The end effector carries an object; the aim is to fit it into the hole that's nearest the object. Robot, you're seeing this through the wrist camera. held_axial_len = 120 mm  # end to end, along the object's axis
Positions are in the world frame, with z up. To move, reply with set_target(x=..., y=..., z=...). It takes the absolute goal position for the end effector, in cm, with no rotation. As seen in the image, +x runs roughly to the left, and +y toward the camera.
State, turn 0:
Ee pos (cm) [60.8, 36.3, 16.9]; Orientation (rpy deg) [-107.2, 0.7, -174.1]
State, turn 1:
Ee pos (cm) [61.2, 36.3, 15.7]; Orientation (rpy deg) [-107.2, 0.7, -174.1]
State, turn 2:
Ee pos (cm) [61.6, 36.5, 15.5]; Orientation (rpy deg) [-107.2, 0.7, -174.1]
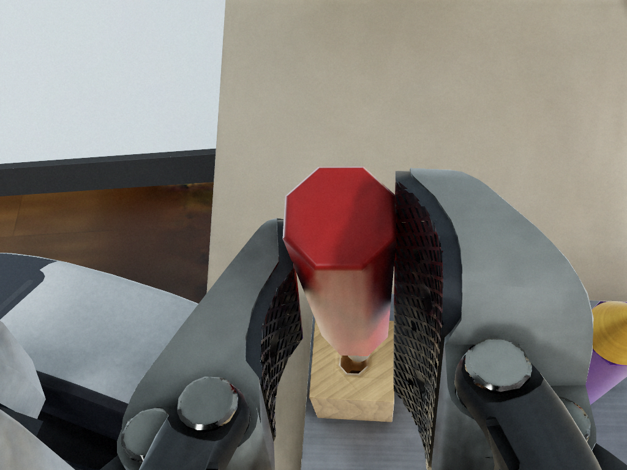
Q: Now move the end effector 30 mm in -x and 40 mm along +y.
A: set_target(x=58.6, y=40.5, z=15.5)
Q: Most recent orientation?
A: [-107.2, 0.7, -174.1]
